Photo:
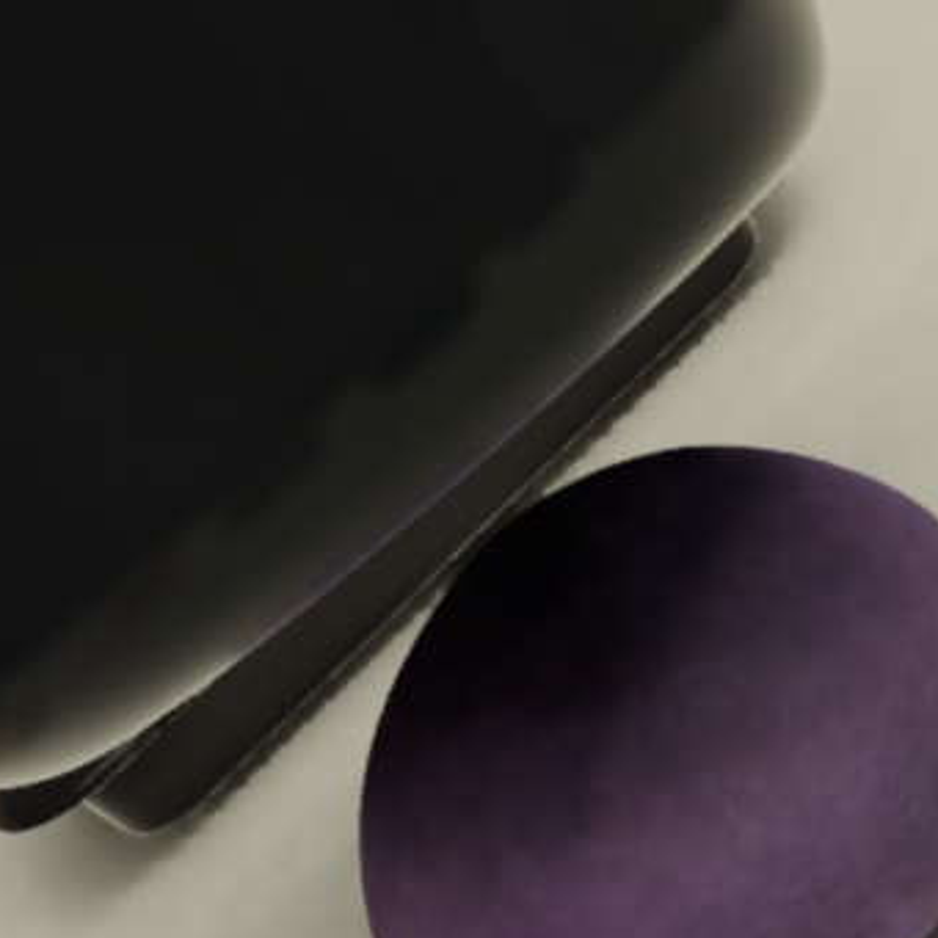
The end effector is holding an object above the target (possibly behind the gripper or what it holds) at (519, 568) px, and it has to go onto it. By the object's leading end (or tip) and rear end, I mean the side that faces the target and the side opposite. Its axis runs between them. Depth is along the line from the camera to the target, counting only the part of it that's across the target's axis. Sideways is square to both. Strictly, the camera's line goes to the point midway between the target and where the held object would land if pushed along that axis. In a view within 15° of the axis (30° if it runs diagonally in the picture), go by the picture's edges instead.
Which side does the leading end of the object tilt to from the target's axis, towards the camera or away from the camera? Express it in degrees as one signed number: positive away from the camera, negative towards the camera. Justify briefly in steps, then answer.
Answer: If it were straight, the object would be seen about 70° from end-on
It's seen about 86° from end-on
Its rear end leans 86 - 70 = 16° away from the camera, so its leading end points towards the camera
So: -16

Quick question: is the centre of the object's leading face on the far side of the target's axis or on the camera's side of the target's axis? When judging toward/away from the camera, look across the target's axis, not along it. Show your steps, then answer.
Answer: Leading end at (439, 442), target at (519, 568)
Gap along the axis ≈ 14.1 mm
Pushed straight on, it lands at (529, 539)
Its miss has a component of 14.6 px away from the camera
Scale that way ≈ 4.26 px/mm
Offset = 14.6 / 4.26 = 3.4 mm
So: far side

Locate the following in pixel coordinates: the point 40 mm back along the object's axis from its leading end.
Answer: (139, 94)

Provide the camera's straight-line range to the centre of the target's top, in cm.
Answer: 14.1 cm

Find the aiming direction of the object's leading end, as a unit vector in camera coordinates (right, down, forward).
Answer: [0.62, 0.73, 0.29]

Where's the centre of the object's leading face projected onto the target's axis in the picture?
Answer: (427, 470)

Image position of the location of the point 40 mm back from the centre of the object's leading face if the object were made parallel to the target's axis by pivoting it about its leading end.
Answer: (119, 95)

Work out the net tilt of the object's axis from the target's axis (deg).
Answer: 16°
